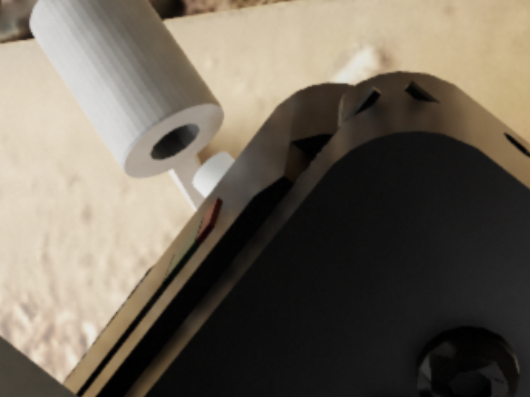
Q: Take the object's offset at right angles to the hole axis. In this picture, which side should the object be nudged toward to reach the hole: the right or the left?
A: It should be nudged toward the left.
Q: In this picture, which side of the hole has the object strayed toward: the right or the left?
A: It has strayed toward the right.
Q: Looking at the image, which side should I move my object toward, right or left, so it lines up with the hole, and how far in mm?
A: Left, 2 mm
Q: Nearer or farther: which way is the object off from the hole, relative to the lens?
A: Farther
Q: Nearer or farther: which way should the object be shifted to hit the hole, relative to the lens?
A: Nearer
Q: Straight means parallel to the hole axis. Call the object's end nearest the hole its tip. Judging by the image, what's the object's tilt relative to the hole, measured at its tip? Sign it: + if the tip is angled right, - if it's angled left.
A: -10°
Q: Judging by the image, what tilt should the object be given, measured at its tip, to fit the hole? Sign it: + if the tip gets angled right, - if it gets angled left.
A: 10°
